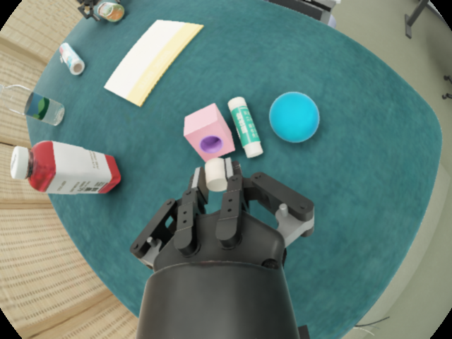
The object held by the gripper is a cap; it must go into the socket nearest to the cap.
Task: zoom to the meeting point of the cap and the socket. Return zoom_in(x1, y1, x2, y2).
zoom_in(170, 100, 270, 200)
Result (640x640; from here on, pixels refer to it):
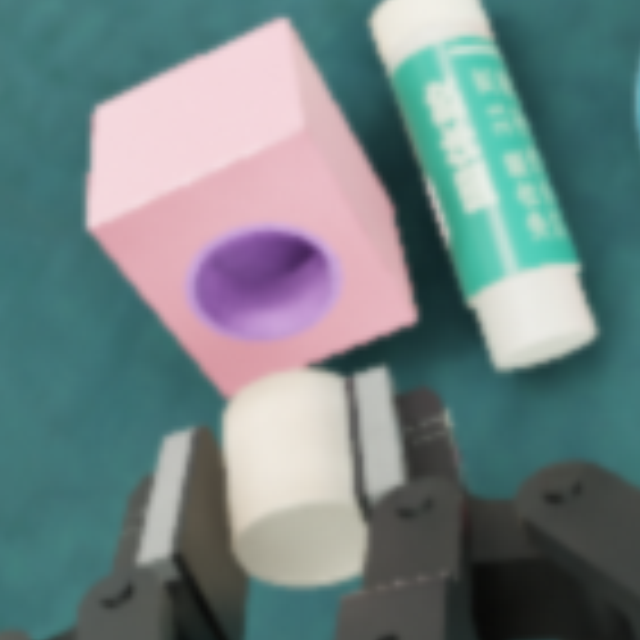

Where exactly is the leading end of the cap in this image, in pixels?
(297,418)

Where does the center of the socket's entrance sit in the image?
(264,284)

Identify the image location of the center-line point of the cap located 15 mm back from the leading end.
(306,490)

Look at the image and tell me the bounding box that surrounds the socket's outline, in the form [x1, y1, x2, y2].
[194, 230, 333, 334]

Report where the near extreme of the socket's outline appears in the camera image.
(257,231)

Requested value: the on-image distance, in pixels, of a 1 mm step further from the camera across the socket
4.0

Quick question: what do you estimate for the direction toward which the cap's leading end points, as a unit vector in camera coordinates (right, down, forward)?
[-0.13, -0.78, 0.61]

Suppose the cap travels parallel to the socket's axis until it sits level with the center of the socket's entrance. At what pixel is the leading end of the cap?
(282,297)

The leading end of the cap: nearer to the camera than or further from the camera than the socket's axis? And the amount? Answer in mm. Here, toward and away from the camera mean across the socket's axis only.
4 mm further

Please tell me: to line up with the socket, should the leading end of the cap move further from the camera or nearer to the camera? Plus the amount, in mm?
4 mm nearer
